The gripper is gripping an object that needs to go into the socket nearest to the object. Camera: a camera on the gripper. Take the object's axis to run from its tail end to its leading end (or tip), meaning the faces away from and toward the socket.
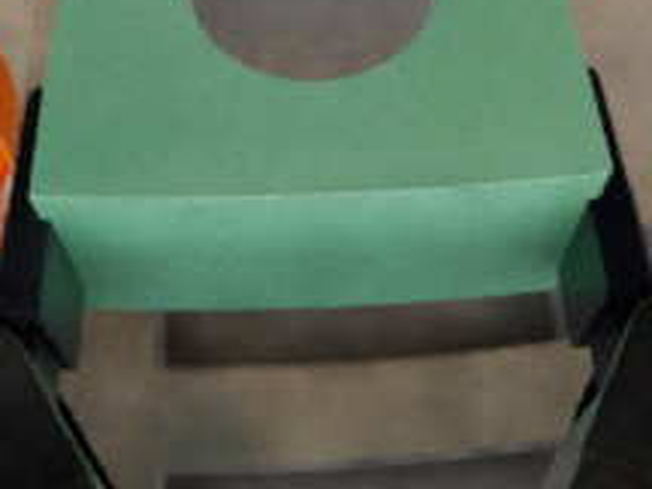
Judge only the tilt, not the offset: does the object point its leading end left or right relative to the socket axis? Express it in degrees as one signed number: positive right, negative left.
0

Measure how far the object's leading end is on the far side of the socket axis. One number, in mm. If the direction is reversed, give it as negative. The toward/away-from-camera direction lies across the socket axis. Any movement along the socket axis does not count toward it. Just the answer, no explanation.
+1

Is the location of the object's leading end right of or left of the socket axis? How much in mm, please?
7 mm left

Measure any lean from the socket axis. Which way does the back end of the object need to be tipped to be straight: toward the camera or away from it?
The back end needs to be tipped toward the camera.

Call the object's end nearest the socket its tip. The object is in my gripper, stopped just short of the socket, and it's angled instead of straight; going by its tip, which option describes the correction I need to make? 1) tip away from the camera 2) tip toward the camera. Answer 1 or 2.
1
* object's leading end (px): [318, 203]
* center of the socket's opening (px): [357, 257]
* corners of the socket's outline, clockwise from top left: [155, 169], [540, 147], [574, 339], [152, 368]
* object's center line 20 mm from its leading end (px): [315, 140]
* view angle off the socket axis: 20°
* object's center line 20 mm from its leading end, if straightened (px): [315, 150]
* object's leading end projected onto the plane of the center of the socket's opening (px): [320, 253]
